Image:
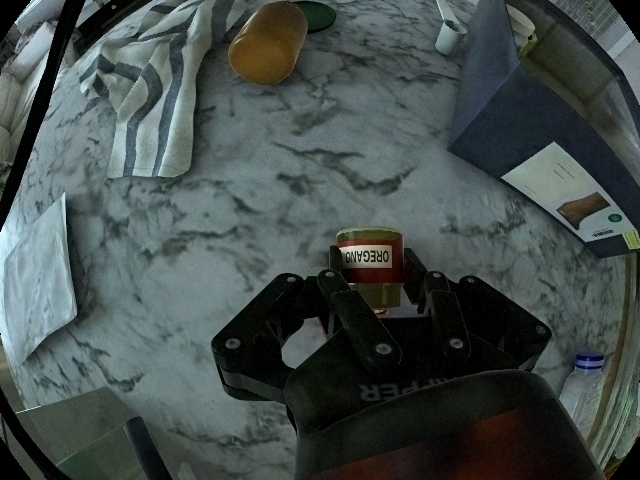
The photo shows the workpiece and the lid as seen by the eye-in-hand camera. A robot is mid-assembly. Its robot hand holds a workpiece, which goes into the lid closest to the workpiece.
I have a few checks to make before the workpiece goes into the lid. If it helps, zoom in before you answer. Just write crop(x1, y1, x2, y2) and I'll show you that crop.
crop(290, 210, 440, 360)
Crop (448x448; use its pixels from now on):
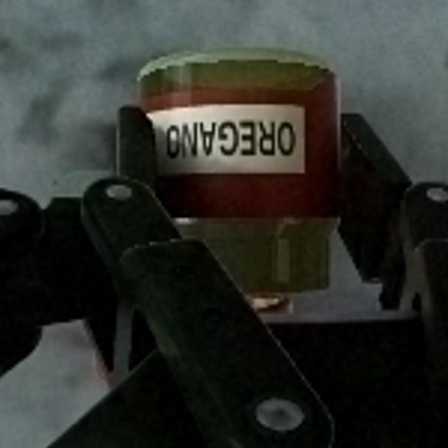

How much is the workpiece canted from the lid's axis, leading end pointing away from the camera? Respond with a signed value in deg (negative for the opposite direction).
-1

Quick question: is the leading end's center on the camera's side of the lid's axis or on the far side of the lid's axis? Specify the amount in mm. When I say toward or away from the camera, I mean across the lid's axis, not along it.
Hard to tell from this view: somewhere between 12.0 mm to the camera's side and 10.0 mm to the far side. A closer look or another angle would help.

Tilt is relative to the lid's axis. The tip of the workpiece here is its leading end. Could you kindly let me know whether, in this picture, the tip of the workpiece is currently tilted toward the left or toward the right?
The tip is tilted toward the left.

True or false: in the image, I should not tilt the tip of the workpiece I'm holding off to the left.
True
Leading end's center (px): (238, 287)
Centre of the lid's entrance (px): (190, 308)
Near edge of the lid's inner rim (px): (188, 321)
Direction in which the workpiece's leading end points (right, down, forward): [-0.01, 0.98, -0.18]
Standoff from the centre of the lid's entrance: 3.3 mm
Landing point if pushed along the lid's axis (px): (239, 302)
